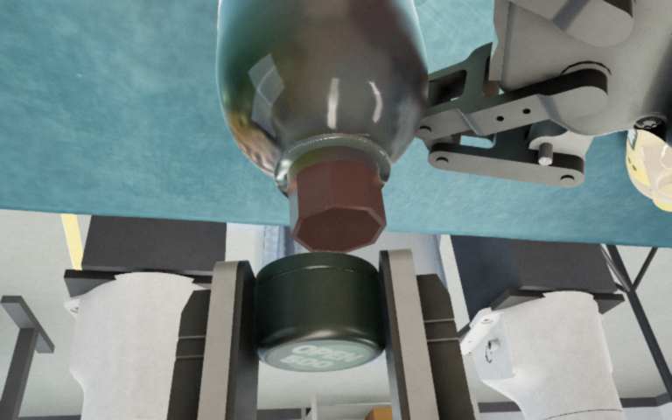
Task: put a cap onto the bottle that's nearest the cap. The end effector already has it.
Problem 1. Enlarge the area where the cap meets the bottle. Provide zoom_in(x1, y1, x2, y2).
zoom_in(210, 90, 470, 350)
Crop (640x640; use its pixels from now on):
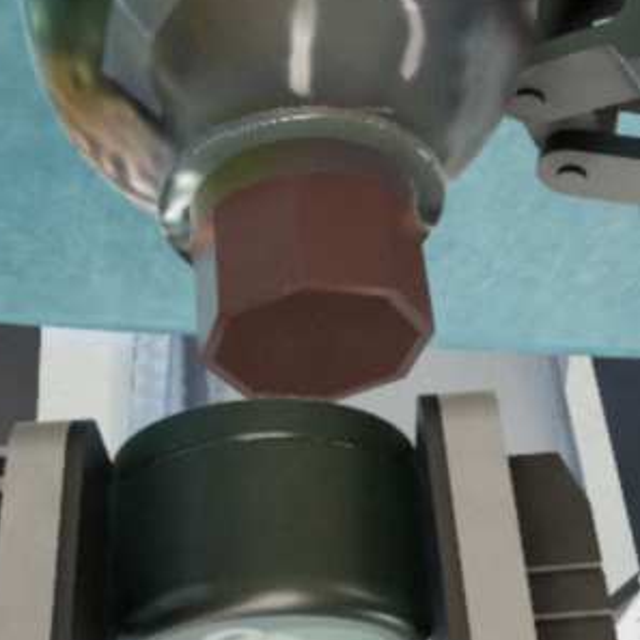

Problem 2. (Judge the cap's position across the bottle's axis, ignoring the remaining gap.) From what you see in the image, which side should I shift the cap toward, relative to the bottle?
The right

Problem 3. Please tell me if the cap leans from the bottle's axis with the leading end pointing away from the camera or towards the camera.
towards

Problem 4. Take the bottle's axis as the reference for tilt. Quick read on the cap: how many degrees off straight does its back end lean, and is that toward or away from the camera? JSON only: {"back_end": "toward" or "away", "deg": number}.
{"back_end": "away", "deg": 2}

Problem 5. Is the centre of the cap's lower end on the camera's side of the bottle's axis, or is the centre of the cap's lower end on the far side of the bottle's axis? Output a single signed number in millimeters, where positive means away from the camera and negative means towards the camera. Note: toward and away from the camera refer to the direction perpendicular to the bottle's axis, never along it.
0.1

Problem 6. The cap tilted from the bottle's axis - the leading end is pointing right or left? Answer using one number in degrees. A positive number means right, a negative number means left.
1
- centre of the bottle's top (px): [315, 347]
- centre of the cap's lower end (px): [264, 465]
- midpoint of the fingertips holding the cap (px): [263, 514]
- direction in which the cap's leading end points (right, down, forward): [-0.05, -0.85, 0.52]
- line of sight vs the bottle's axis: 59°
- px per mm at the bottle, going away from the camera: 5.0
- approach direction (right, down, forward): [-0.08, -0.83, 0.55]
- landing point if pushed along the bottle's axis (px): [257, 352]
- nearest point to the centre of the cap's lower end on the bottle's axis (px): [326, 459]
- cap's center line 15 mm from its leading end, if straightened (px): [274, 613]
